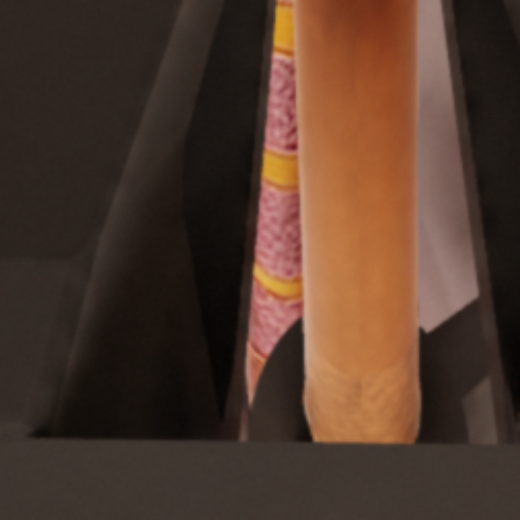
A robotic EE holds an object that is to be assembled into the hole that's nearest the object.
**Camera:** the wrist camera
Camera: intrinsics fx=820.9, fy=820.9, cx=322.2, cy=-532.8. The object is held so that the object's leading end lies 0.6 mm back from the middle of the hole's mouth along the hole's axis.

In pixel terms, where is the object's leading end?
[362, 407]
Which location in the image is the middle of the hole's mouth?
[357, 427]
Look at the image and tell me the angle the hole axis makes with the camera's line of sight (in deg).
28.3 degrees
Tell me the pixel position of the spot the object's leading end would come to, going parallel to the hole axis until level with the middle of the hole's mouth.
[362, 409]
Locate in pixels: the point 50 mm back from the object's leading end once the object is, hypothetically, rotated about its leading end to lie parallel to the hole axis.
[359, 161]
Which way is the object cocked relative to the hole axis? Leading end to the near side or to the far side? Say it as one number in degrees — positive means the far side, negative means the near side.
0.8
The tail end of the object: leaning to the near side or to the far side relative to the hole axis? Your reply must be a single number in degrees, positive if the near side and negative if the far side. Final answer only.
0.8
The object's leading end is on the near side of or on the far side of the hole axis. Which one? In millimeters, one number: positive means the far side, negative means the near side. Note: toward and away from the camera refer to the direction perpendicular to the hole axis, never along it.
2.1
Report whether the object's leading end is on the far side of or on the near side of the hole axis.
Far side
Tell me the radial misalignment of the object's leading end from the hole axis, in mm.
2.3 mm
